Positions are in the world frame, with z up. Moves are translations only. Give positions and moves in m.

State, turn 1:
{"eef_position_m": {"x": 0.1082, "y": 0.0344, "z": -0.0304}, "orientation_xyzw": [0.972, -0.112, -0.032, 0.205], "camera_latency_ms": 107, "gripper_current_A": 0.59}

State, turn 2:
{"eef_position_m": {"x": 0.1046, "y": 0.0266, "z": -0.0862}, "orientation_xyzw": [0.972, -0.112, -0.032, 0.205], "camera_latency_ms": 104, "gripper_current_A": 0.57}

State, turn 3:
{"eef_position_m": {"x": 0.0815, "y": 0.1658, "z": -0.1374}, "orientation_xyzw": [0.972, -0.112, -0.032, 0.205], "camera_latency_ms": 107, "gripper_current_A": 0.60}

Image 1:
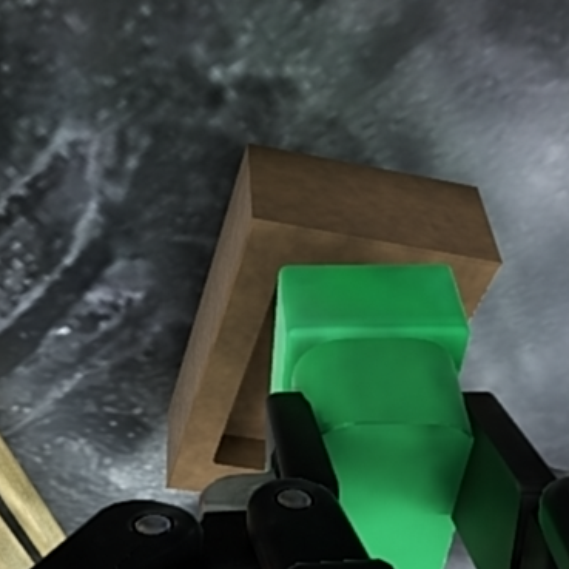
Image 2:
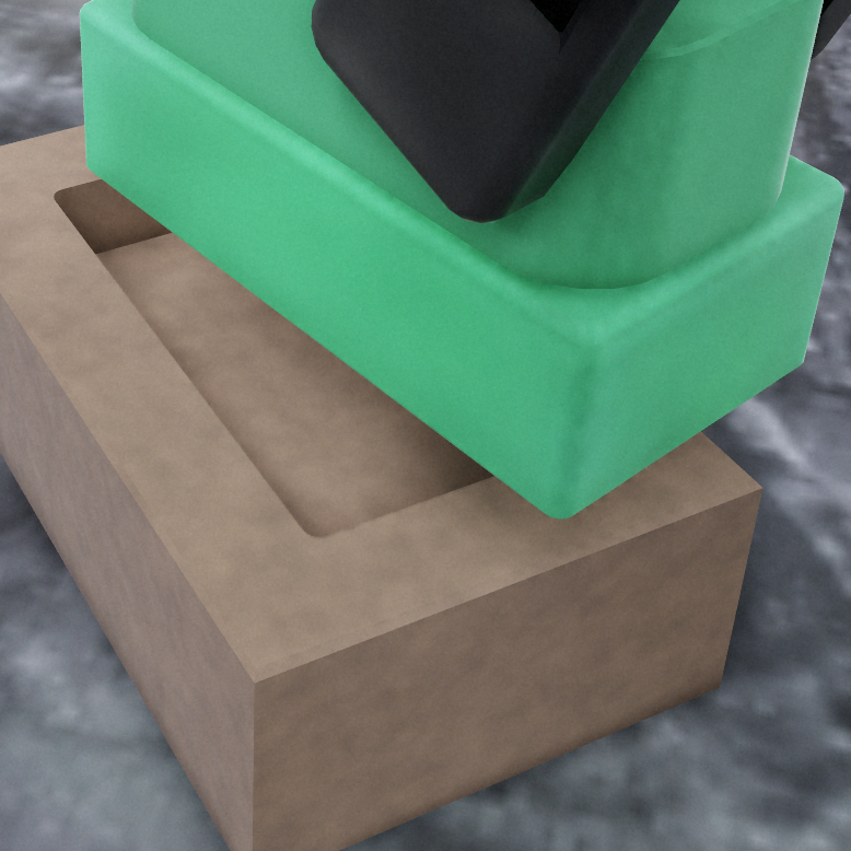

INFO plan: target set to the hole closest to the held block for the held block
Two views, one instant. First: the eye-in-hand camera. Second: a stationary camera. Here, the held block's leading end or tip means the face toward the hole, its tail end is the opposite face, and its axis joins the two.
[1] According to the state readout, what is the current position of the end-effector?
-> {"x": 0.0815, "y": 0.1658, "z": -0.1374}
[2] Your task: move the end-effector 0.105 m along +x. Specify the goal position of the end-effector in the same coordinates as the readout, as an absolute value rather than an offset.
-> {"x": 0.1865, "y": 0.1658, "z": -0.1374}
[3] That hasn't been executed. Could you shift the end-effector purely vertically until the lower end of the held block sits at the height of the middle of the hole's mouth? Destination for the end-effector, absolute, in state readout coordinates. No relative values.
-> {"x": 0.0815, "y": 0.1658, "z": -0.1573}
